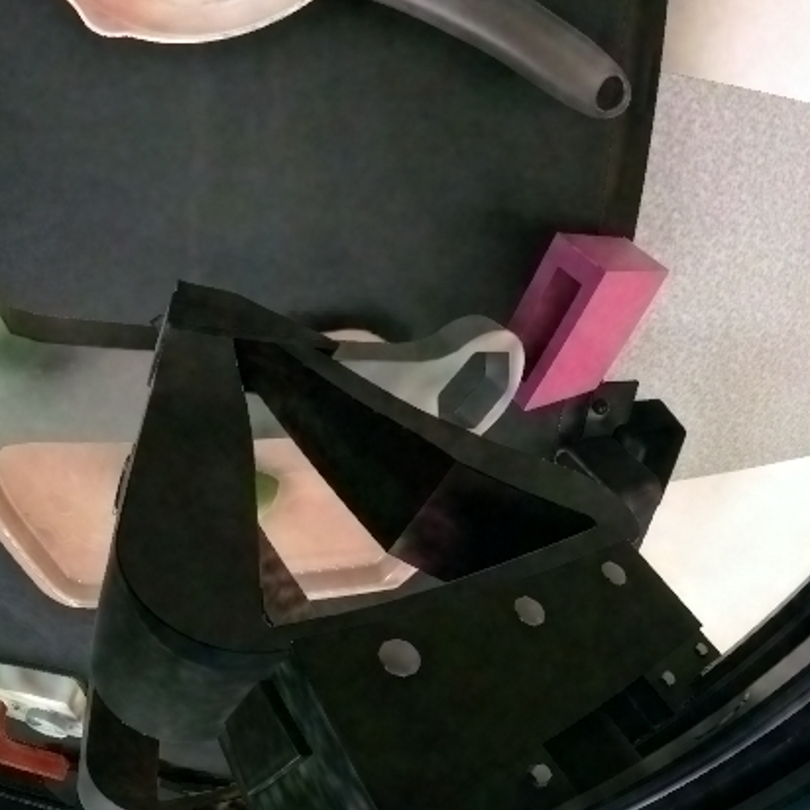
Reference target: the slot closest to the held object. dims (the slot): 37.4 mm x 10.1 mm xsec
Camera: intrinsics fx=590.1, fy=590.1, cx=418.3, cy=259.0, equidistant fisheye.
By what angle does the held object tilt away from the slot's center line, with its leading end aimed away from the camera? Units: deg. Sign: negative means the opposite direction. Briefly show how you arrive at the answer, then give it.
Leading end at (505, 382)
50 mm back along its center line: (372, 385)
If it were straight, that would be at (365, 410)
The difference has a component of 9.5 px closer to the camera
At about 2.55 px/mm, that's 9.5 / 2.55 = 3.7 mm
Its tail end leans asin(3.7 / 50) = 4° that way, so its leading end points farther from the camera
So: +4

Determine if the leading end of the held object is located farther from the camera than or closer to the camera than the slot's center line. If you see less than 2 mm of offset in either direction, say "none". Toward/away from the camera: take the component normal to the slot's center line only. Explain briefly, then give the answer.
Leading end at (505, 382), slot at (541, 326)
Gap along the axis ≈ 14.9 mm
Pushed straight in, it lands at (536, 375)
Its miss has a component of 13.4 px farther from the camera
Scale that way ≈ 2.6 px/mm
Offset = 13.4 / 2.6 = 5.2 mm
So: Farther

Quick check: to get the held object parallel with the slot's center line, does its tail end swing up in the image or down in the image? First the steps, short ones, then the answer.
Leading end at (505, 382)
50 mm back along its center line: (372, 385)
If it were straight, that would be at (365, 410)
The difference has a component of 23.9 px up in the image
At about 4.33 px/mm, that's 23.9 / 4.33 = 5.5 mm
Its tail end leans asin(5.5 / 50) = 6° that way, so its leading end points down in the image
So: Down

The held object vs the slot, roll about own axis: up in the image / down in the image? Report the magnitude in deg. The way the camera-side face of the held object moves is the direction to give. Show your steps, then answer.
Across its leading end, its midline runs from (495, 403) to (515, 359)
Matched to the slot, that would run from (492, 400) to (518, 362)
So it's rolled about 11° up in the image
So: Up, 11 deg

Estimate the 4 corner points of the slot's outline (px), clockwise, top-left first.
(558, 265), (582, 285), (524, 383), (504, 363)

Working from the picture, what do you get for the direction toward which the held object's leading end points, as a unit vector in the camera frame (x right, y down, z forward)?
[0.71, 0.13, 0.69]

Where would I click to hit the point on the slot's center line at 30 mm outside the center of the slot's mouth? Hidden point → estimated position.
(474, 335)
